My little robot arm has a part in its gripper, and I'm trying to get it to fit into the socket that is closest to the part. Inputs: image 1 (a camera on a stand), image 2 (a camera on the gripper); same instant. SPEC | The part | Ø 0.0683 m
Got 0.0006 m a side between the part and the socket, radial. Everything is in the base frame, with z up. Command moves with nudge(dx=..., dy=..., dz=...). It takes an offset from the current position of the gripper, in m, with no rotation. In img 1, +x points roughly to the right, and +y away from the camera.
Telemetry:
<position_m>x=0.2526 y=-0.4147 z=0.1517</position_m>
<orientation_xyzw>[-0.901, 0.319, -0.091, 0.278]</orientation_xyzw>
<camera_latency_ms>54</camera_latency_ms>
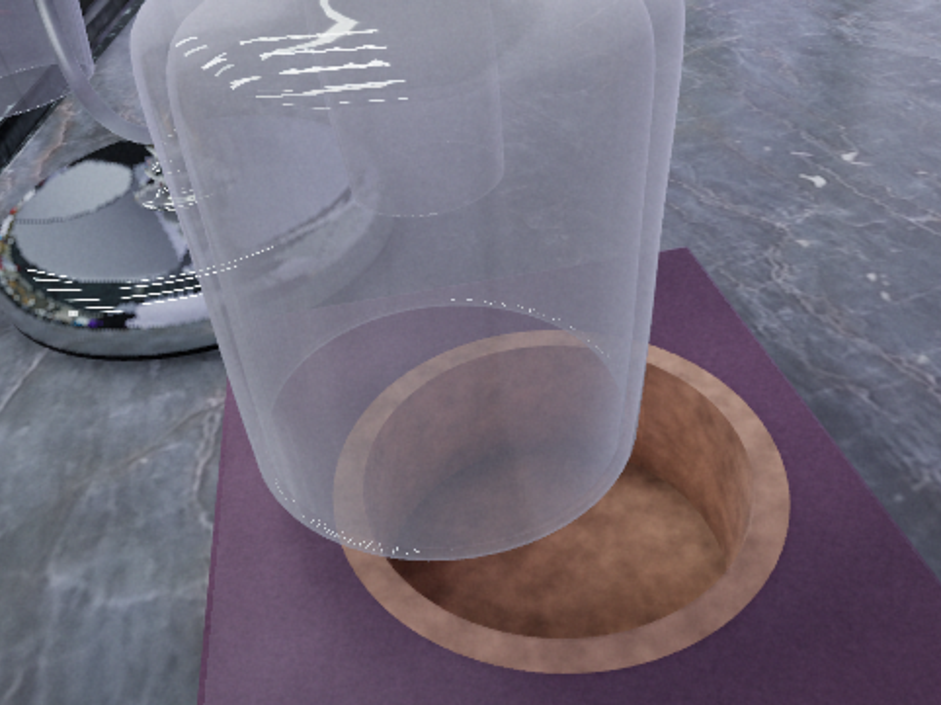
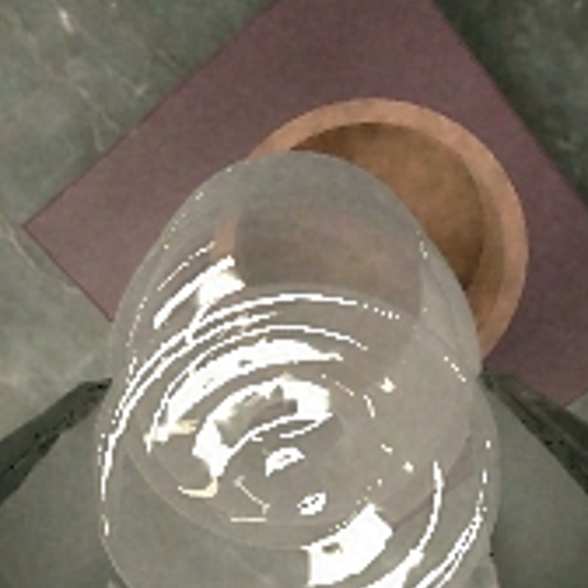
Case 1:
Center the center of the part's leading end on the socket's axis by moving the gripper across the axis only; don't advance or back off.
nudge(dx=0.0176, dy=-0.0086, dz=0.0000)
